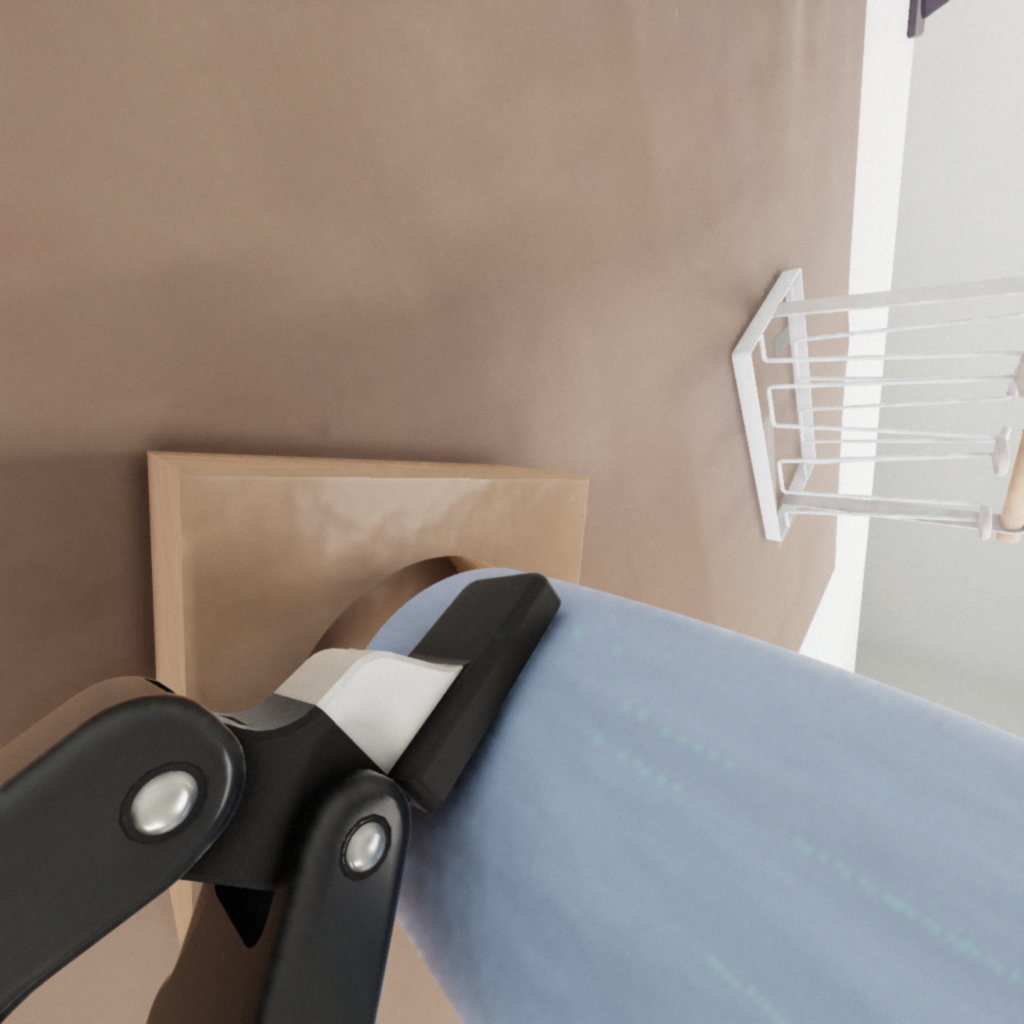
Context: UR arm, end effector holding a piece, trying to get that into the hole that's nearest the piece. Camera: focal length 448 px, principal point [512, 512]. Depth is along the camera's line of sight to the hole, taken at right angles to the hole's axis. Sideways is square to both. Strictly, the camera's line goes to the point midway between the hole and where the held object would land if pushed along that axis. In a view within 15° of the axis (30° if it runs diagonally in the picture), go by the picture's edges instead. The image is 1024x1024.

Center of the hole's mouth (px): [432, 694]
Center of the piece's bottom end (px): [486, 715]
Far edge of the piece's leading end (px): [570, 781]
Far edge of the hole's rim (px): [499, 744]
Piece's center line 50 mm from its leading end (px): [631, 816]
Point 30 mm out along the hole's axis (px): [500, 748]
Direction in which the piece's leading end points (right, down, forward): [-0.55, 0.03, 0.83]
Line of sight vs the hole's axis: 45.4°
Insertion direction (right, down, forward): [-0.69, -0.16, 0.71]
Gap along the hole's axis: 21.0 mm
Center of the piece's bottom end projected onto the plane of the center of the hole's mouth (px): [441, 681]
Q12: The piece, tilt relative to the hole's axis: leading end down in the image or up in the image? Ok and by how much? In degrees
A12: Down, 0.8°
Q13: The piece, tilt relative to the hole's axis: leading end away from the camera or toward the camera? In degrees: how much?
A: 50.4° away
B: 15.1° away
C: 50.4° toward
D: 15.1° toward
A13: B
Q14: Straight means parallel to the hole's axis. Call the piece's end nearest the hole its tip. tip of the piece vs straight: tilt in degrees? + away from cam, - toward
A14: +15.1°
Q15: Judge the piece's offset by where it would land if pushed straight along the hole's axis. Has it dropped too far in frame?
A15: No
